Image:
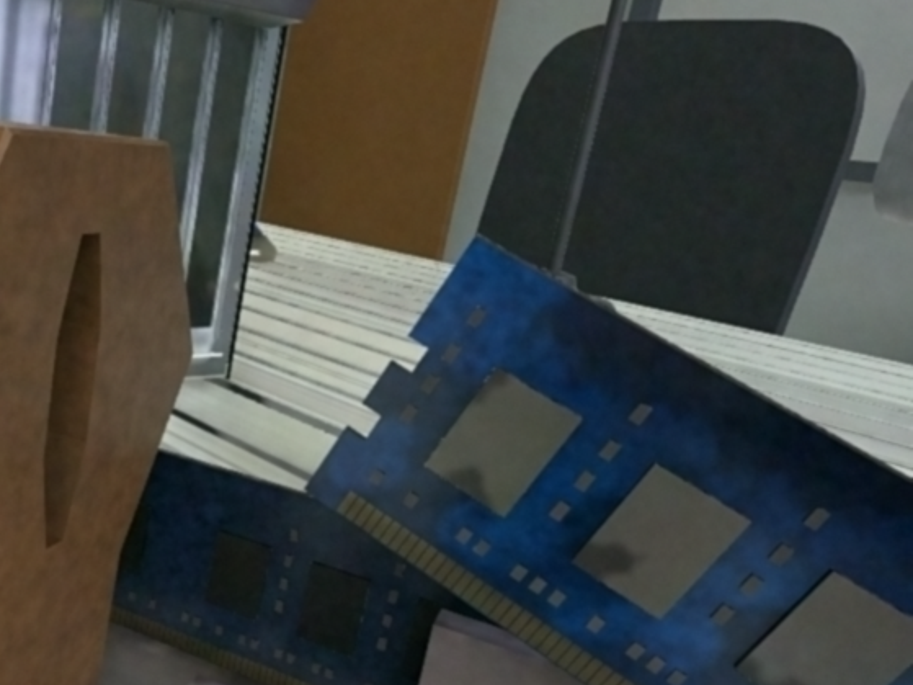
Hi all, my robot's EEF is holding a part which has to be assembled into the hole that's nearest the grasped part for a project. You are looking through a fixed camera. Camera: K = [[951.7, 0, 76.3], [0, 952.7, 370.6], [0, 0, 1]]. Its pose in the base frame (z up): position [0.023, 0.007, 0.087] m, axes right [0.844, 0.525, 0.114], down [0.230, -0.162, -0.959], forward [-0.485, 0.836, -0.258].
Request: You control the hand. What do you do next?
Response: Swing the part's back end 19° up in the image and 10° towards the camera, pivoting on its leading end. Shift the part 10.8 mm down in the image and 3.2 mm towards the camera. Then slide it straight in.

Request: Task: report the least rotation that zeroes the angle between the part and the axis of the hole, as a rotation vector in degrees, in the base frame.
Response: [0, -21, -4]

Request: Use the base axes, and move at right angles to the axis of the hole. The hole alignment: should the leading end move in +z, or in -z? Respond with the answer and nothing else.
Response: -z
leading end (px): (385, 368)
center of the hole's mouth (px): (72, 395)
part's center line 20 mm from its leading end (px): (578, 490)
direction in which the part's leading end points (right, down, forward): [-0.78, -0.55, 0.30]
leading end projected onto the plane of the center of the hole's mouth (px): (109, 305)
